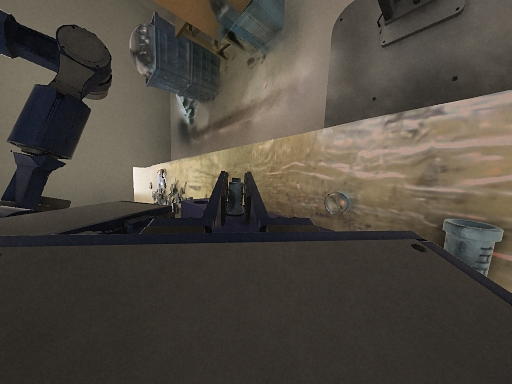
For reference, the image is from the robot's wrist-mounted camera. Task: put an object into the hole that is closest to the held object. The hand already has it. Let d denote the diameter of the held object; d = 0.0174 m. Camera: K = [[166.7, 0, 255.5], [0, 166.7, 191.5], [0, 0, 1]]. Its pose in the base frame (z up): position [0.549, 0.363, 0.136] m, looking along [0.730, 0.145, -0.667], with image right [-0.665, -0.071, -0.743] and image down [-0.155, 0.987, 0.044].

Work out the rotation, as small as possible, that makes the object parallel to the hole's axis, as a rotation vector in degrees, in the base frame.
[1, 0, 2]

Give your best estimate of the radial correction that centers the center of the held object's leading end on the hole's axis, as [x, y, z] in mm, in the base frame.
[-2.7, 0.0, 2.0]

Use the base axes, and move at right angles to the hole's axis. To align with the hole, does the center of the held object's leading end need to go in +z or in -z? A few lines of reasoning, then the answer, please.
Move right ≈ 0.0 mm, along [-0.58, 0.00, -0.82]
Move away from the camera ≈ -3.4 mm, along [0.82, 0.00, -0.58]
z: 0.0 × -0.82 + -3.4 × -0.58 = 2.0 mm
Final answer: +z

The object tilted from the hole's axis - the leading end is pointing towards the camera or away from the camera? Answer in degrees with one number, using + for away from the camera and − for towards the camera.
+2

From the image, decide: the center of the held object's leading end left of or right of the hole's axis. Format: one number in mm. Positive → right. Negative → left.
0.0

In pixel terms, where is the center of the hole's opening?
(234, 213)

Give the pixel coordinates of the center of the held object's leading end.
(234, 211)

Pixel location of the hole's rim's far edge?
(234, 211)

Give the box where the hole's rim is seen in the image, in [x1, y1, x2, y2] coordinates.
[224, 211, 244, 216]

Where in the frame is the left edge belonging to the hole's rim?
(224, 213)

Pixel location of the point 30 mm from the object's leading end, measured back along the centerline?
(236, 181)

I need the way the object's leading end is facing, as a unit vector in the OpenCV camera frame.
[-0.08, 0.98, 0.18]

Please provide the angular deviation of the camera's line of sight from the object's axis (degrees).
73°

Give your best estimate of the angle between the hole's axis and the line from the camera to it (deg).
74°

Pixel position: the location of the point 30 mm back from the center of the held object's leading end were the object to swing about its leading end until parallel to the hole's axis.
(236, 181)

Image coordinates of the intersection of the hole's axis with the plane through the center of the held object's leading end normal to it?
(234, 212)

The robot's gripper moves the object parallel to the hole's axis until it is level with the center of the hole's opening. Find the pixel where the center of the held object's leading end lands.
(234, 212)
